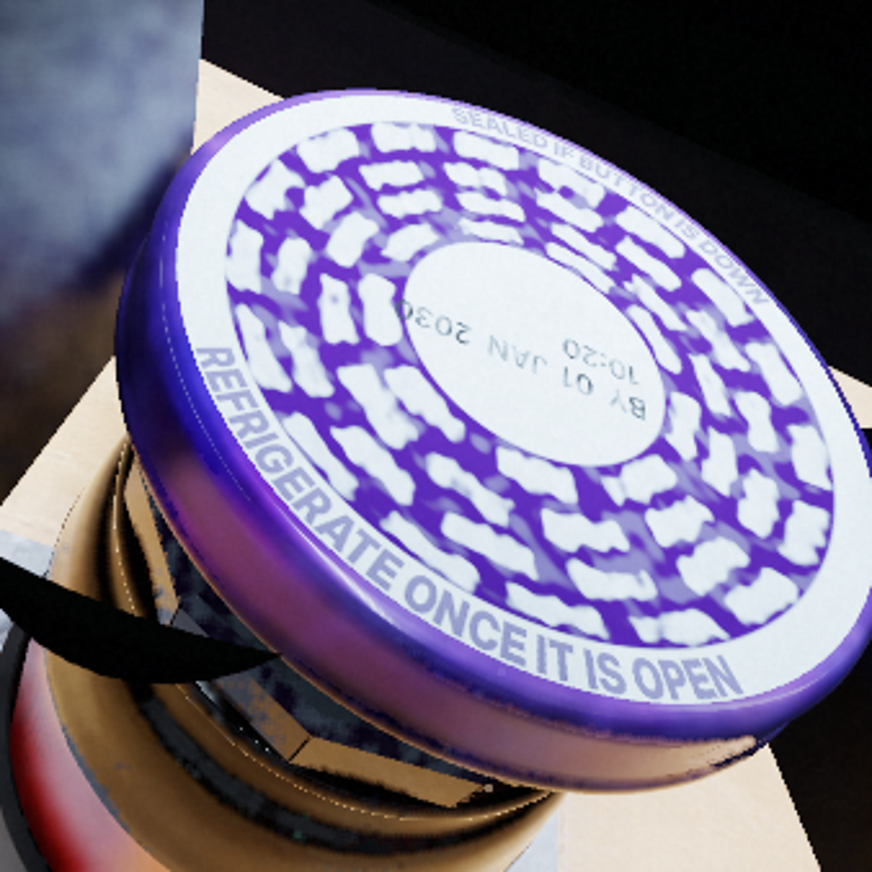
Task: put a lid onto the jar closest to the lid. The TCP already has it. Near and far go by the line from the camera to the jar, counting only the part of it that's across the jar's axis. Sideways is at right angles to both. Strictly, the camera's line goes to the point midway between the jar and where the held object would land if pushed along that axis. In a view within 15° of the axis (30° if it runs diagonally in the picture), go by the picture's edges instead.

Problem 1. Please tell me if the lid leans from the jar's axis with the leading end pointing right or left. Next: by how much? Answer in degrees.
left, 0.8°
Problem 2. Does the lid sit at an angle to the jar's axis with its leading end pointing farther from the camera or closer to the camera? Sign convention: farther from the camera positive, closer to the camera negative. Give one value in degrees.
-4.3
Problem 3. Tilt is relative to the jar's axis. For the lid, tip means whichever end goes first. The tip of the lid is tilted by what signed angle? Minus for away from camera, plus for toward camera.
+4.3°
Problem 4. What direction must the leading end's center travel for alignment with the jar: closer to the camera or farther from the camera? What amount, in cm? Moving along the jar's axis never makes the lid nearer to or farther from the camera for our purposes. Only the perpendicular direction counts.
farther, 0.4 cm
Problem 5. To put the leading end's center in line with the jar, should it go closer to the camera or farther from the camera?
farther
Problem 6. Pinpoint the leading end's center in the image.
(490, 404)
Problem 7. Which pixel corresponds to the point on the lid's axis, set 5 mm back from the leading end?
(518, 368)
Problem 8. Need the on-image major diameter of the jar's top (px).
599 px
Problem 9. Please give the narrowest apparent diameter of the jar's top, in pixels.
456 px
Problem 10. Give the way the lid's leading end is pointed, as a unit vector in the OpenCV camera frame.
[-0.34, 0.63, 0.70]
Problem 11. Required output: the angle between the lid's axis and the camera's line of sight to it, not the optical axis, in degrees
49.3°
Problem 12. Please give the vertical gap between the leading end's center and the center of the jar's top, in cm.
1.8 cm
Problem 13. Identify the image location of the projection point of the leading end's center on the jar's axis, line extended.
(502, 378)
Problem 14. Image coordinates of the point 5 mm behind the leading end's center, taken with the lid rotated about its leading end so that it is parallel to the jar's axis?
(516, 370)
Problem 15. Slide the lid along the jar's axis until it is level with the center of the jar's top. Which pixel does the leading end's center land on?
(416, 504)
